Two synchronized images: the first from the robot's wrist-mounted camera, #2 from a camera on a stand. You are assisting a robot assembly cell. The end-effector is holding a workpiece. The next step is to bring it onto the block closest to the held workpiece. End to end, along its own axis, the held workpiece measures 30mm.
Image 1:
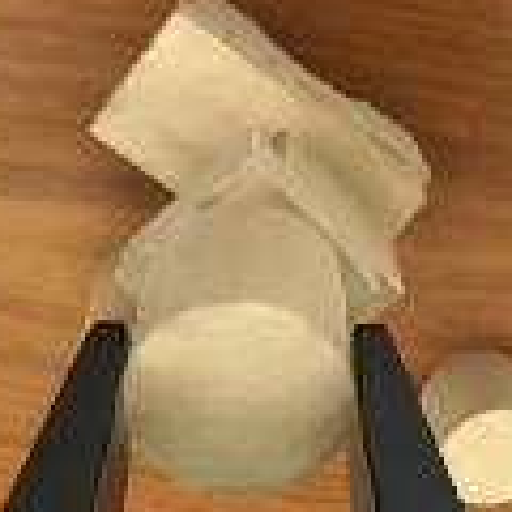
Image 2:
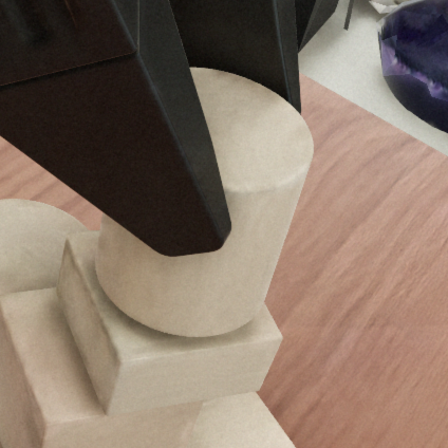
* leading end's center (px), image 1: (244, 290)
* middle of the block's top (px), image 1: (247, 286)
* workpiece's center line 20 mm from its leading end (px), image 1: (241, 362)
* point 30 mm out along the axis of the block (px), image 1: (242, 389)
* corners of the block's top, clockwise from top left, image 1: (111, 279), (251, 156), (383, 292), (243, 403)
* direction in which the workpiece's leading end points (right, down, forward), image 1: [0.05, -0.36, 0.93]
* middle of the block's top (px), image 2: (174, 284)
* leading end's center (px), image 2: (181, 274)
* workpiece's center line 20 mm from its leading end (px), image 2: (205, 180)
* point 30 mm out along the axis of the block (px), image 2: (219, 142)
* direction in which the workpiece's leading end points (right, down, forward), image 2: [-0.23, 0.64, 0.73]
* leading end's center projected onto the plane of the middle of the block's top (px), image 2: (178, 284)
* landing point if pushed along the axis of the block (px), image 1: (244, 283)

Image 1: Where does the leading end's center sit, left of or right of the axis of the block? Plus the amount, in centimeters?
0.0 cm

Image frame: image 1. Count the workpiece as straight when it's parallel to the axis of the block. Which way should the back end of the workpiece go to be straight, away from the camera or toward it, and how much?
Toward the camera, 3 degrees.

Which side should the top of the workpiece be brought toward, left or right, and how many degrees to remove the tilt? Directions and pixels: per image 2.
Right, 3°

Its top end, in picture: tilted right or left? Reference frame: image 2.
left

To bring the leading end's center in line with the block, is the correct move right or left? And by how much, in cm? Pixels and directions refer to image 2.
0.1 cm left
